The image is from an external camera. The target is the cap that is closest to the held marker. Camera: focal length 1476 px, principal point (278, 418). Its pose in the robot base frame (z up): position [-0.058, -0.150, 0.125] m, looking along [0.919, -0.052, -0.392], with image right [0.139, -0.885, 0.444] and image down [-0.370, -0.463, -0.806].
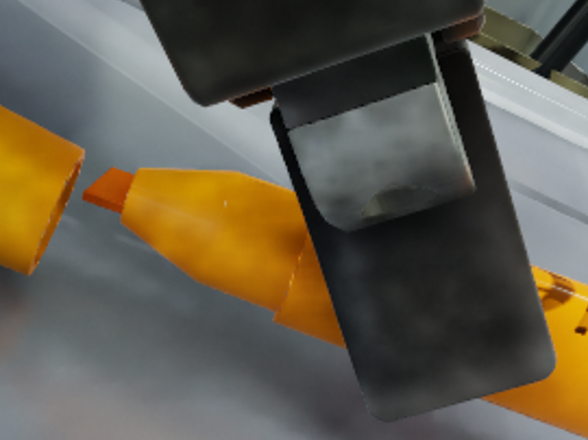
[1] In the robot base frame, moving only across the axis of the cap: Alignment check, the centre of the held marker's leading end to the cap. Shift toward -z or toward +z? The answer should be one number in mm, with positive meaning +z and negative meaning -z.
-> -3.3
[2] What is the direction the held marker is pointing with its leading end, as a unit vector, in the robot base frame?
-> [-0.08, 0.99, -0.12]
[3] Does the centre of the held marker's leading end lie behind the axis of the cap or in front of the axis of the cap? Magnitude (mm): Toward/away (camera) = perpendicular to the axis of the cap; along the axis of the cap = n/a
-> Unclear from this view: probably between 5.0 mm in front and 9.0 mm behind. A closer look or another angle would help.
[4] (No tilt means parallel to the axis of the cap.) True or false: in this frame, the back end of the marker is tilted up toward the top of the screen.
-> True
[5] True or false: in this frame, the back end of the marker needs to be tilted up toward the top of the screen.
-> False
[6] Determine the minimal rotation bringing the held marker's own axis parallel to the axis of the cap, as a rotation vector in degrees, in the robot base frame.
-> [5, 0, 0]
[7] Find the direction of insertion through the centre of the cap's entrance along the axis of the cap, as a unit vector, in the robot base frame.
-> [-0.09, 1.00, -0.03]
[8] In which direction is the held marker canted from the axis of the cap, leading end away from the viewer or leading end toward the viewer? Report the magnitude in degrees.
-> Away, 2°
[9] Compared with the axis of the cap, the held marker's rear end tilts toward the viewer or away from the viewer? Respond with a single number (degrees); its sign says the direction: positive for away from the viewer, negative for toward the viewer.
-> -2
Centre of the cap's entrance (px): (57, 213)
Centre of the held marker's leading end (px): (87, 184)
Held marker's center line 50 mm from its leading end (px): (481, 328)
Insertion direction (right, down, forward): [-0.90, -0.41, -0.12]
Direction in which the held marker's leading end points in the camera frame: [-0.94, -0.33, -0.08]
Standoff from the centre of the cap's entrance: 1.6 mm
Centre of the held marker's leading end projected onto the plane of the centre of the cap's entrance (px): (75, 178)
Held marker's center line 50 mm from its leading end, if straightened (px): (465, 359)
